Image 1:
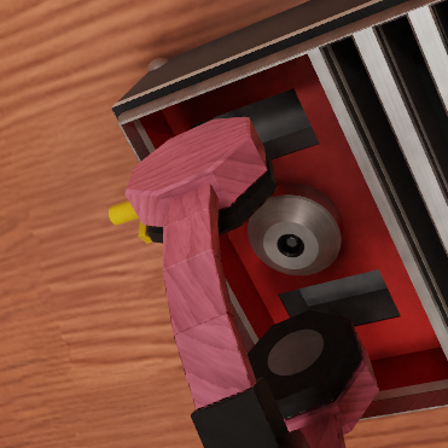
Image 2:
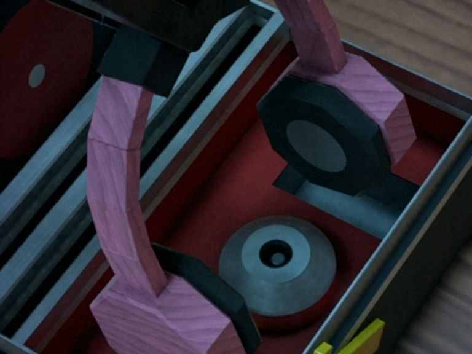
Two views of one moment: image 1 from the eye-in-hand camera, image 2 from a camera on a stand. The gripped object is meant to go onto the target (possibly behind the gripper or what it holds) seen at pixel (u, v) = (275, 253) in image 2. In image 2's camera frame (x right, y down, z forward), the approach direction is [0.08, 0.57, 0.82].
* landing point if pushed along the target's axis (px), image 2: (280, 286)
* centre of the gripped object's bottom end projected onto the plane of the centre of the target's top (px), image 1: (262, 231)
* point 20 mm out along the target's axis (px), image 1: (281, 276)
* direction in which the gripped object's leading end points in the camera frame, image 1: [-0.01, -0.31, 0.95]
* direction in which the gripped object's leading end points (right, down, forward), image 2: [0.28, 0.68, 0.68]
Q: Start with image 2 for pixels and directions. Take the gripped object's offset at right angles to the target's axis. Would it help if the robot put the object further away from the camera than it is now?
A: Yes
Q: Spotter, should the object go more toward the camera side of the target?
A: No
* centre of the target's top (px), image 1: (290, 245)
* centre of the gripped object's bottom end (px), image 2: (278, 265)
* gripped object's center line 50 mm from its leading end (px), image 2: (232, 154)
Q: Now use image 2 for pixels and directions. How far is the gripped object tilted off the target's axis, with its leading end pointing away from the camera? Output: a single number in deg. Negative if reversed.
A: -11
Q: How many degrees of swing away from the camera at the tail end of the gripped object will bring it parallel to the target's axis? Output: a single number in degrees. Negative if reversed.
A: -11
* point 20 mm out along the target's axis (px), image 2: (271, 219)
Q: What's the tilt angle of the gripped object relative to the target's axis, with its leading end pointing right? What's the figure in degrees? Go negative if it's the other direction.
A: 11
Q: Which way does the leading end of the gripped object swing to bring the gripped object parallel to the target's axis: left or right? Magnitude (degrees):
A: left, 11°
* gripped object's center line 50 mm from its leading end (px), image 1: (261, 333)
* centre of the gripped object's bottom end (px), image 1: (255, 249)
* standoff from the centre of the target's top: 12.5 mm
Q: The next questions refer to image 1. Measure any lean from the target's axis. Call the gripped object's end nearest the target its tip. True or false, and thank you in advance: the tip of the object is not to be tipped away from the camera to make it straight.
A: True
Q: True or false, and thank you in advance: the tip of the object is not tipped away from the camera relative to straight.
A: False
